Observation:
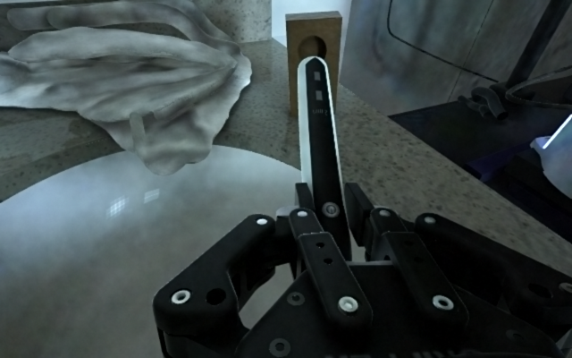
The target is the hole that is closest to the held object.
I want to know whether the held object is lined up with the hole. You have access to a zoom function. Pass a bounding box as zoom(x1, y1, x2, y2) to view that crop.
zoom(210, 0, 400, 190)
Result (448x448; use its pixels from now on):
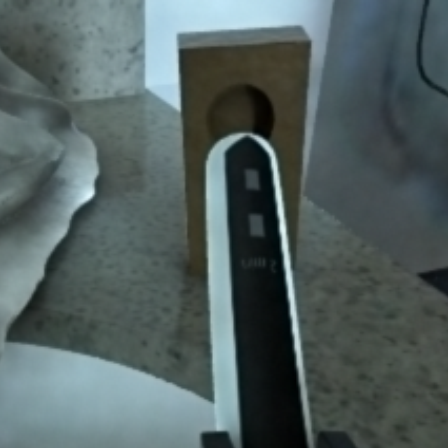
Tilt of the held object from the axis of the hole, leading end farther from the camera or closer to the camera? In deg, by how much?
20° closer
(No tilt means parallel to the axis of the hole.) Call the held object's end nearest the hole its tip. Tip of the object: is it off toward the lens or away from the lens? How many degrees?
Toward the lens, 20°
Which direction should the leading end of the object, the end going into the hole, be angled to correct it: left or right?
left
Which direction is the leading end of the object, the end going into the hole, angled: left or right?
right
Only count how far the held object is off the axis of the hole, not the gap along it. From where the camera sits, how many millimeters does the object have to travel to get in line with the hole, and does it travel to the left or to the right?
3.4 mm, to the right
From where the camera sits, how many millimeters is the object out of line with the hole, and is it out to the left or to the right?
3.4 mm, to the left
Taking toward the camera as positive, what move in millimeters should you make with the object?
-6.1 mm
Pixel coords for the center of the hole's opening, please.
[239, 122]
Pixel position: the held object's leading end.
[240, 160]
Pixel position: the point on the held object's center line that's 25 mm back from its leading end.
[245, 215]
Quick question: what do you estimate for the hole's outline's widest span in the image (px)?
75
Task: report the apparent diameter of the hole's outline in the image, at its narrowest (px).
68
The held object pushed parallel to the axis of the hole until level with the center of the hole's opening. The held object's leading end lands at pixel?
[227, 109]
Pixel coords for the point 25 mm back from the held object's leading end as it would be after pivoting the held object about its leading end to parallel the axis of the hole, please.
[248, 190]
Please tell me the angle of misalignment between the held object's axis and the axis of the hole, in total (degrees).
20
